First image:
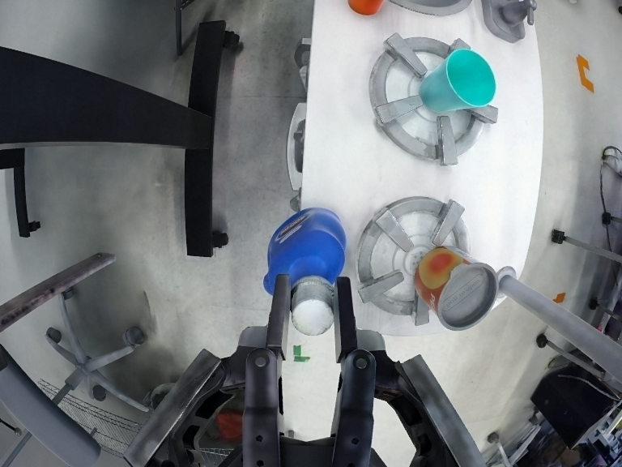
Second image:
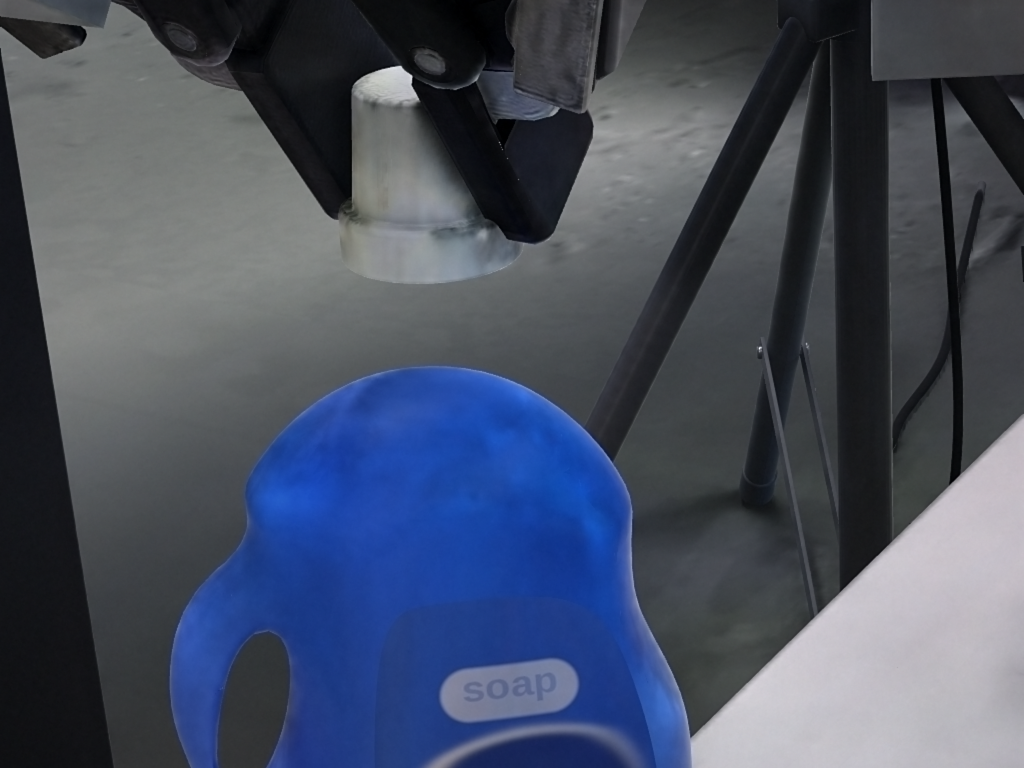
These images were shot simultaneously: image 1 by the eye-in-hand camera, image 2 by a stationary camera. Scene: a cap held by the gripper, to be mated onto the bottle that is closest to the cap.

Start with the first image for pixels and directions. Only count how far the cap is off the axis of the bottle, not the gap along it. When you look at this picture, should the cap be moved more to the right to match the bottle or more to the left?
left

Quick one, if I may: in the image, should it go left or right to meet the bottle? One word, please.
left

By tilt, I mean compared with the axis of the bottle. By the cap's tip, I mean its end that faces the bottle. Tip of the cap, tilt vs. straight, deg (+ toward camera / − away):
-4°

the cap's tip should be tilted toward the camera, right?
yes
